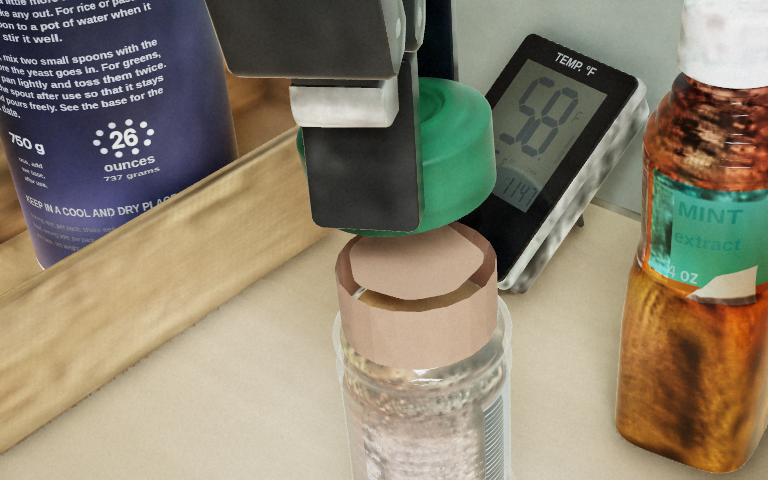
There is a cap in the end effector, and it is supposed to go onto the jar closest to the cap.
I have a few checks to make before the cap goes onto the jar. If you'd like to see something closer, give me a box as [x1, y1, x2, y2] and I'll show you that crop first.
[250, 130, 540, 420]
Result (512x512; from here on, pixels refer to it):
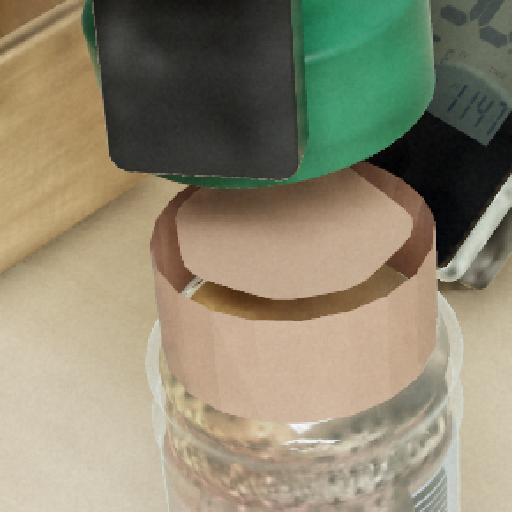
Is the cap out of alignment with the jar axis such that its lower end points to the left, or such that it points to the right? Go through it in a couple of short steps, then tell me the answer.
Lower end at (271,98)
10 mm back along its center line: (259,27)
If it were straight, that would be at (266,28)
The difference has a component of 7.1 px to the left
At about 8.34 px/mm, that's 7.1 / 8.34 = 0.9 mm
Its tail end leans asin(0.9 / 10) = 5° that way, so its lower end points to the right
Final answer: right
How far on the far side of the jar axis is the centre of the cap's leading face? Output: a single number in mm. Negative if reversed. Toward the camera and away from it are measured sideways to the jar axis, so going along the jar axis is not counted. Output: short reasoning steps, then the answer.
Lower end at (271,98), jar at (289,224)
Gap along the axis ≈ 14.9 mm
Pushed straight on, it lands at (279,198)
Its miss has a component of 26.9 px further from the camera
Scale that way ≈ 4.58 px/mm
Offset = 26.9 / 4.58 = 5.9 mm
Final answer: +5.9
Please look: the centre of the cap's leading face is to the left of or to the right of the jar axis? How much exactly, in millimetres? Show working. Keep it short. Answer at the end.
Lower end at (271,98), jar at (289,224)
Gap along the axis ≈ 14.9 mm
Pushed straight on, it lands at (279,198)
Its miss has a component of 8.0 px to the left
Scale that way ≈ 7.96 px/mm
Offset = 8.0 / 7.96 = 1.0 mm
Final answer: left, 1.0 mm
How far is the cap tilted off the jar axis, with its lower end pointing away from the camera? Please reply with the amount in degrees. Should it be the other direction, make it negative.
-2
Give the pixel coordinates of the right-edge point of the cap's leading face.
(435,74)
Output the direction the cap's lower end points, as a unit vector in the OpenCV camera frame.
[0.16, 0.83, 0.54]
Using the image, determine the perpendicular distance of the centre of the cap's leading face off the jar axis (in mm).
6.0 mm
